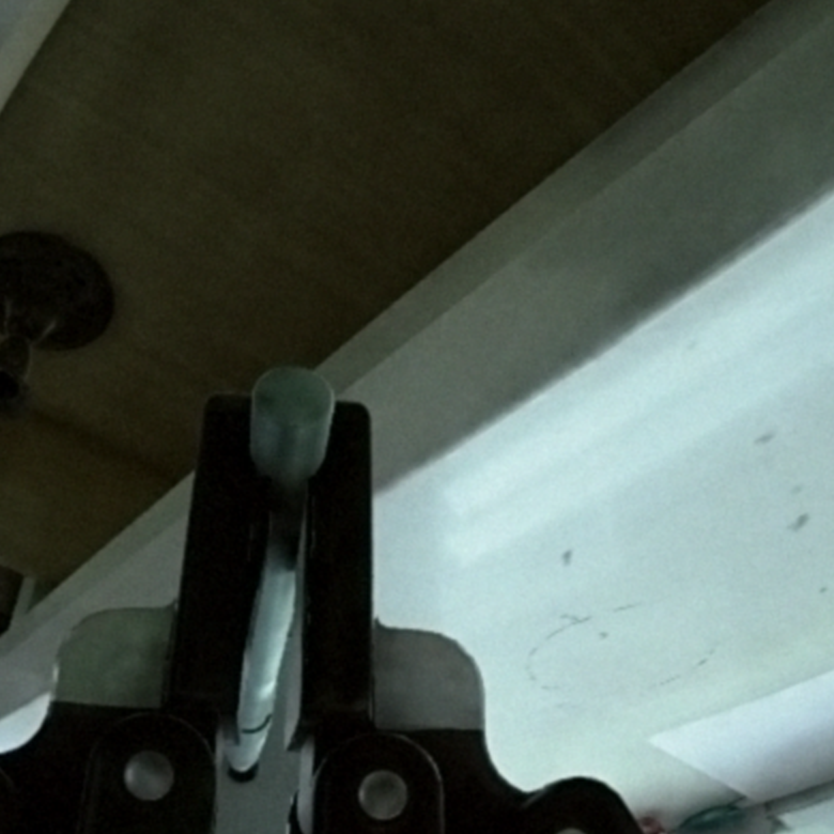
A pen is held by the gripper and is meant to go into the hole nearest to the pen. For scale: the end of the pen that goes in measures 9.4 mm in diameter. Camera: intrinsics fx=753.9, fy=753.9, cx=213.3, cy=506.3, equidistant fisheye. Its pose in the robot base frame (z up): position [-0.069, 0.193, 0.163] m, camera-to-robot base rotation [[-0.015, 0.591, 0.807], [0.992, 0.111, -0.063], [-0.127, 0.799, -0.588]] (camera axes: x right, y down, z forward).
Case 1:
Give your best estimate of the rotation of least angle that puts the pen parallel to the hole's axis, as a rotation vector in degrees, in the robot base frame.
[0, -4, 0]
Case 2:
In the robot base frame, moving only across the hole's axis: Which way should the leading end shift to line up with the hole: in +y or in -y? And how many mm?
0.7 mm +y
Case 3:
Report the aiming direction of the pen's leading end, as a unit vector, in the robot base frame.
[1.00, 0.00, -0.07]
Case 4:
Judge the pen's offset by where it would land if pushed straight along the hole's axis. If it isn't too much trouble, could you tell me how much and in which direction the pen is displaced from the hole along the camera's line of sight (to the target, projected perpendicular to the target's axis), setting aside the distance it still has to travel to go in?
2.9 mm toward the camera
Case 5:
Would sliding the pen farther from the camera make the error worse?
No
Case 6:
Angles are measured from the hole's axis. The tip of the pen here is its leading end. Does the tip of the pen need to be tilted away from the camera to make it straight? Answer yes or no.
no
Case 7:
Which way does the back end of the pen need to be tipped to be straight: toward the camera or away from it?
The back end needs to be tipped away from the camera.
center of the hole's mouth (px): [242, 767]
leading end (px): [241, 760]
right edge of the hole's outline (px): [258, 769]
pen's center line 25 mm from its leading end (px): [244, 739]
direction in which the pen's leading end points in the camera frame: [0.00, 0.53, 0.85]
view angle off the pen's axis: 13 degrees
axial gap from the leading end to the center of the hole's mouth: 15.5 mm
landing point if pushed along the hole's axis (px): [238, 775]
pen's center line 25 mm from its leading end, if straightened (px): [245, 733]
